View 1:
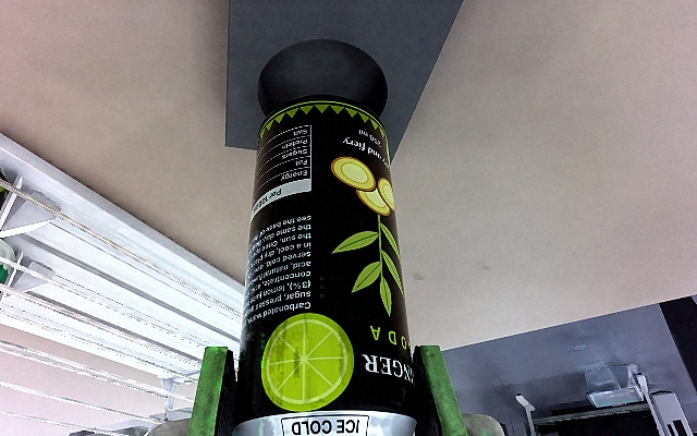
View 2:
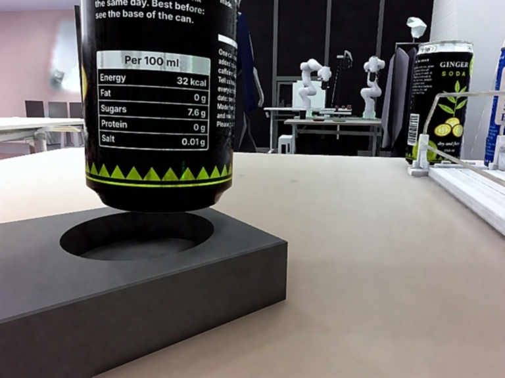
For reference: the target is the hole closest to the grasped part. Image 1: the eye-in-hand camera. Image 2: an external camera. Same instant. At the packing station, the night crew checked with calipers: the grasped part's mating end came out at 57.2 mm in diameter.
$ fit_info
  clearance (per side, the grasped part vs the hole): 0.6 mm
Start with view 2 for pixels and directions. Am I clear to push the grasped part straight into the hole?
Not yet. Swing the grasped part's rear end 3° to the left and 2° toward the viewer, pivoting on its leading end. Move the grasped part 9.0 mm to the left and 5.4 mm toward the viewer. Then slide it straight in.
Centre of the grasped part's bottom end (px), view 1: x=322, y=131
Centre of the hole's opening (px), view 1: x=322, y=97
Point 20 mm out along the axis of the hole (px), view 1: x=323, y=128
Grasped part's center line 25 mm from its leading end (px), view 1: x=323, y=174
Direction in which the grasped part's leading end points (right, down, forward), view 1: [-0.04, -0.84, 0.54]
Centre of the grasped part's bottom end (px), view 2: x=162, y=199
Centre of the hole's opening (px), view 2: x=140, y=230
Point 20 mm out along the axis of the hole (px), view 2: x=137, y=181
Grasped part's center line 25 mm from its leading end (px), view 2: x=162, y=139
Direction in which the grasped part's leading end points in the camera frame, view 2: [-0.04, 0.98, 0.18]
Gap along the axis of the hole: 10.8 mm
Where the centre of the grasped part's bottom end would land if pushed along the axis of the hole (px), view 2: x=163, y=224
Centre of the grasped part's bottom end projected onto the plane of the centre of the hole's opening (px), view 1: x=322, y=114
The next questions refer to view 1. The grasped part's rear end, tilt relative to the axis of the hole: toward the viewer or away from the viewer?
Away
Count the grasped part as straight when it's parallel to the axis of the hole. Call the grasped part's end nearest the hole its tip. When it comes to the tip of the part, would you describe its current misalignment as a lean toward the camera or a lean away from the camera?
Toward
